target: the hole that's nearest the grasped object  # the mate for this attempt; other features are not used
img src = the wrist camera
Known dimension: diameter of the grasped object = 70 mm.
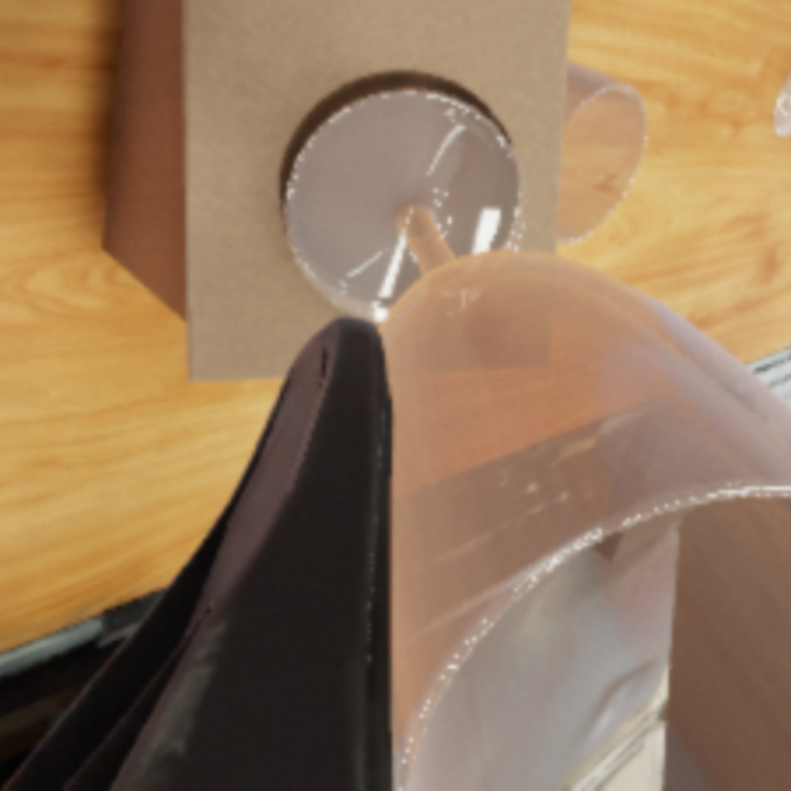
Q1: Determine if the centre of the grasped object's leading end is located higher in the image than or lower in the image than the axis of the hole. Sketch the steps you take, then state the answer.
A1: Leading end at (408, 208), hole at (402, 191)
Gap along the axis ≈ 4.3 mm
Pushed straight in, it lands at (406, 205)
Its miss has a component of 14.3 px toward the bottom of the picture
Scale that way ≈ 3.29 px/mm
Offset = 14.3 / 3.29 = 4.3 mm
Answer: Lower

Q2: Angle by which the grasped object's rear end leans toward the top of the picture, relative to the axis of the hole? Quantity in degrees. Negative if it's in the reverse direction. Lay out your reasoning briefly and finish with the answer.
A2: Leading end at (408, 208)
50 mm back along its center line: (432, 254)
If it were straight, that would be at (431, 256)
The difference has a component of 2.6 px toward the top of the picture
At about 3.98 px/mm, that's 2.6 / 3.98 = 0.7 mm
Its rear end leans asin(0.7 / 50) = 1° that way, so its leading end points toward the bottom of the picture
Answer: 1
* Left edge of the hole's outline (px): (278, 197)
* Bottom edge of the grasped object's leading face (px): (411, 322)
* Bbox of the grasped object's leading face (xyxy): [285, 89, 524, 323]
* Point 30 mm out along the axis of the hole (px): (414, 215)
